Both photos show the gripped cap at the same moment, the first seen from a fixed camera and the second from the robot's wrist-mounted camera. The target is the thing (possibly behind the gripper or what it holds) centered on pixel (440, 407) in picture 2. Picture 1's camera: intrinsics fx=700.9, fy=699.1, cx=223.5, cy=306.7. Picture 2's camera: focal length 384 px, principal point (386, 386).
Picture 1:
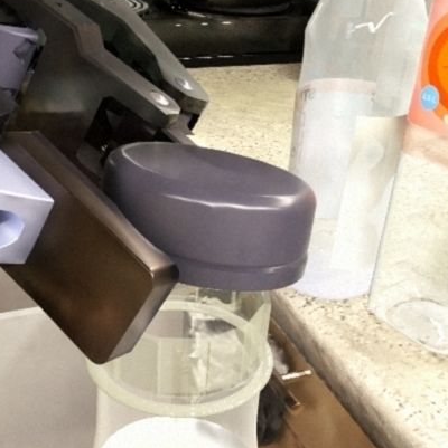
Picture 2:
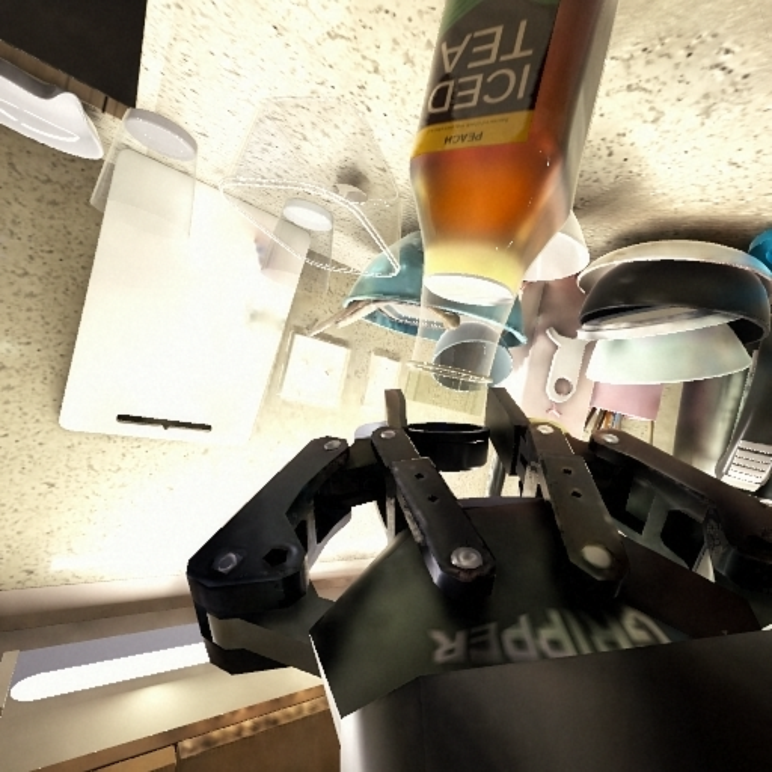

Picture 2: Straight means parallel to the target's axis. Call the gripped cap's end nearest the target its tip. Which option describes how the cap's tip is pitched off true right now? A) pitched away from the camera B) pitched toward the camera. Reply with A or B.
B
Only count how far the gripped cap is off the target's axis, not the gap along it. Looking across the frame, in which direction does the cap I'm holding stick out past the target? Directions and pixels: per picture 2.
To the right.
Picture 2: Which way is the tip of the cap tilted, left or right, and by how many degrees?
Left, 12 degrees
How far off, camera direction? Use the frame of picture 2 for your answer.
2 mm too far from the camera.
